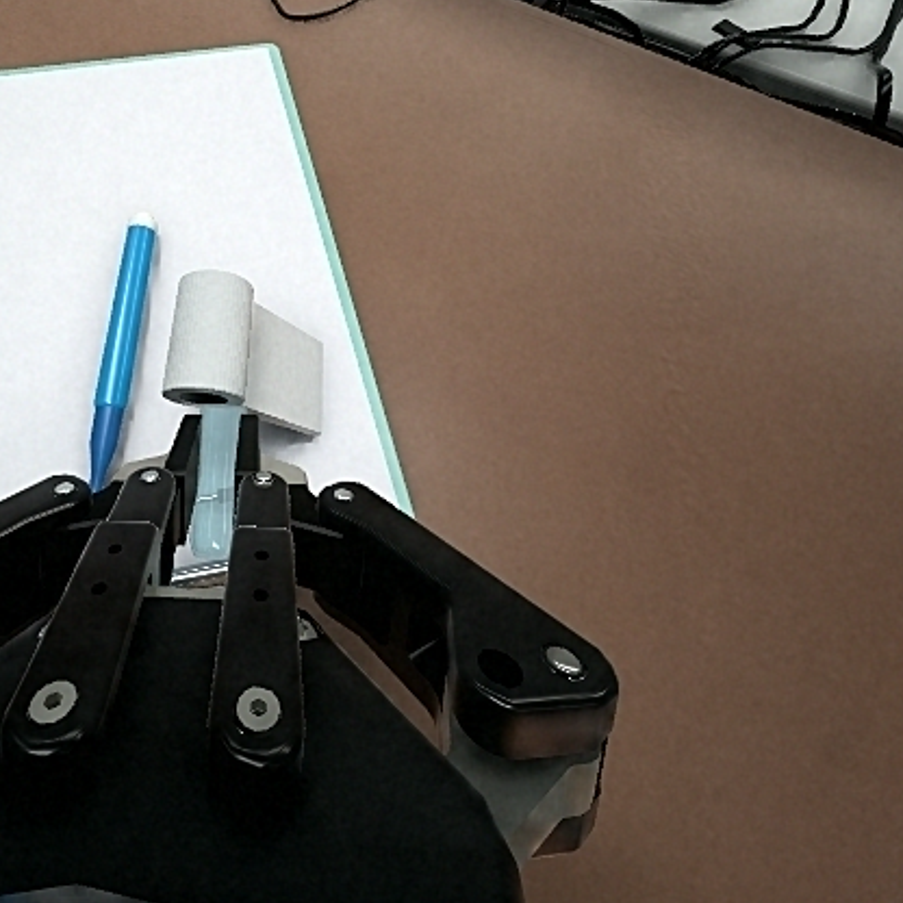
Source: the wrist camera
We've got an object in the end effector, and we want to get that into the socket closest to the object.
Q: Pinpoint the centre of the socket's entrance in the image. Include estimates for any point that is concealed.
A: (203, 398)
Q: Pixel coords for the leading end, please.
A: (224, 406)
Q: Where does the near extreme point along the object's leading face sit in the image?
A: (225, 404)
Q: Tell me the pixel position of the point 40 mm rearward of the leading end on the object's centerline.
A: (215, 537)
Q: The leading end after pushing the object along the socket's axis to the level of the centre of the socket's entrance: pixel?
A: (224, 400)
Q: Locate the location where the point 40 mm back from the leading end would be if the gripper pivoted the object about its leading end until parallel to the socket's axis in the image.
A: (211, 538)
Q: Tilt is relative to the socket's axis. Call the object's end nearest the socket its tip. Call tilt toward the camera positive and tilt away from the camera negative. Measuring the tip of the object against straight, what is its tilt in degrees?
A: +8°
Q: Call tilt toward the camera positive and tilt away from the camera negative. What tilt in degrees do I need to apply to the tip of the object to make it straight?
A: -8°
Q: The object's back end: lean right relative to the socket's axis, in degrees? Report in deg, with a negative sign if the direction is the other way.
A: 2
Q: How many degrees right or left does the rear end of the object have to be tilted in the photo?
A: 2° left.
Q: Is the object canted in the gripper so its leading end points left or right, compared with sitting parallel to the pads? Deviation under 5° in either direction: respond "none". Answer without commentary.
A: none
